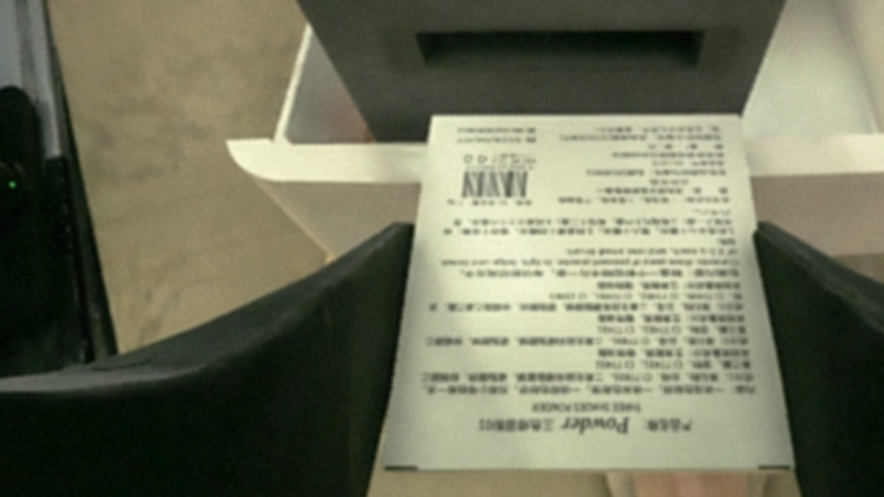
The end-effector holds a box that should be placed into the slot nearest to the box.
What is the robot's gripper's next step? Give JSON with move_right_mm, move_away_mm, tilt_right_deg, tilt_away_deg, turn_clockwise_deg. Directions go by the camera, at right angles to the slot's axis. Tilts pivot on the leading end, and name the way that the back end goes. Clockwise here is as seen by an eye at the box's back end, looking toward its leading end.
{"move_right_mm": -7.0, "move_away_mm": -2.1, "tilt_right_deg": 0, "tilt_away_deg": -1, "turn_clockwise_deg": 0}
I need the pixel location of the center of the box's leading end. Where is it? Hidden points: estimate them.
(585, 129)
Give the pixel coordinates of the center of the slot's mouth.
(560, 49)
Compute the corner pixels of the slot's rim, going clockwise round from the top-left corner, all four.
(413, 31), (705, 30), (696, 66), (426, 67)
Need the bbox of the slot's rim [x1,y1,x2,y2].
[413, 30, 705, 67]
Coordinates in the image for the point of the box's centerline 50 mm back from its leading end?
(586, 327)
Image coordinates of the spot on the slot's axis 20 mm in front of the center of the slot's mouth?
(559, 109)
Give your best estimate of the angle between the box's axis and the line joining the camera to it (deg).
60 degrees
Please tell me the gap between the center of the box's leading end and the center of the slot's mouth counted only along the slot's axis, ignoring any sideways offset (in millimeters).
24.6 mm
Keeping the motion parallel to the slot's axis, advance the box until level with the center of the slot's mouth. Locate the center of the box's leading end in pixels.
(585, 54)
